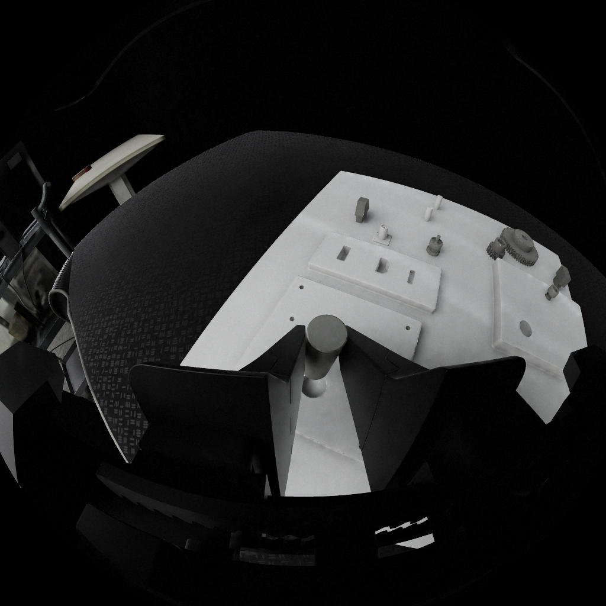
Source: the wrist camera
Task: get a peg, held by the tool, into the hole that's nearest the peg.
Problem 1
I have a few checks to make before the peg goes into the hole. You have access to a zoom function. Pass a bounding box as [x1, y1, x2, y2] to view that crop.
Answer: [230, 280, 360, 410]
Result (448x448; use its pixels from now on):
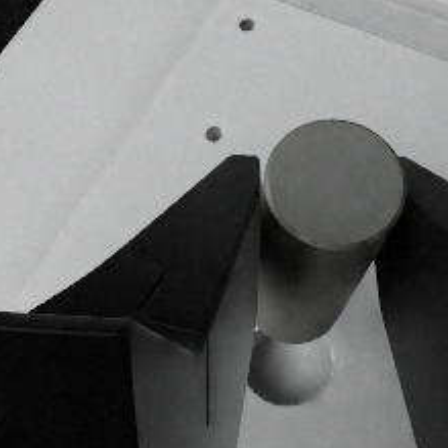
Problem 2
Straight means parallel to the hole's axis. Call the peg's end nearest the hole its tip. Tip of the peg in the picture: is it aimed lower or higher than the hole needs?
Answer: higher
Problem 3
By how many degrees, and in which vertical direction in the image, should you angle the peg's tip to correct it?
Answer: 3° down
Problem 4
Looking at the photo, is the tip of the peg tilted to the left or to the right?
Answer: To the left.
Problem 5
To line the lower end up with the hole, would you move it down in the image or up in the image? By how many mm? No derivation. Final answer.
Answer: down, 6.0 mm
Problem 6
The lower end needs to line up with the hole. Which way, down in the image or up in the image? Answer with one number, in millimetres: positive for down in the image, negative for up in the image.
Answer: +6.0
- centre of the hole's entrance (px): (288, 361)
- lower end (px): (293, 298)
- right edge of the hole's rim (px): (334, 359)
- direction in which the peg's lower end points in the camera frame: [-0.05, 0.51, 0.86]
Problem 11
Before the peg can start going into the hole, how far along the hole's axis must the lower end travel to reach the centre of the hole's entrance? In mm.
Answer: Can't tell exactly from nearly end-on: about 7 to 24 mm. A side view would settle it.
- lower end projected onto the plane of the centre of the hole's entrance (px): (298, 331)
